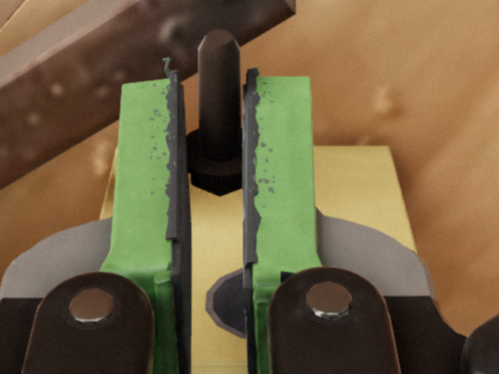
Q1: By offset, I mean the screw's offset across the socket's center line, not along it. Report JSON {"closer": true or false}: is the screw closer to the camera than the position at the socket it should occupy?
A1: {"closer": true}
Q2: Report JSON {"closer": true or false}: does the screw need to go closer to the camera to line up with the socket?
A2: {"closer": false}
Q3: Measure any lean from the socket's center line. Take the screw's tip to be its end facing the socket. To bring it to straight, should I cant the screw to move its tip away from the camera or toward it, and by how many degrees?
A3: Tip toward the camera, 11°
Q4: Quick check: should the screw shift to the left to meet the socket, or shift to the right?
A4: It should shift to the right.
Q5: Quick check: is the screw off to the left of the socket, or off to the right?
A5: It's off to the left.
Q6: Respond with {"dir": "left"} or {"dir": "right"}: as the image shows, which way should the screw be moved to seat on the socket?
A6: {"dir": "right"}
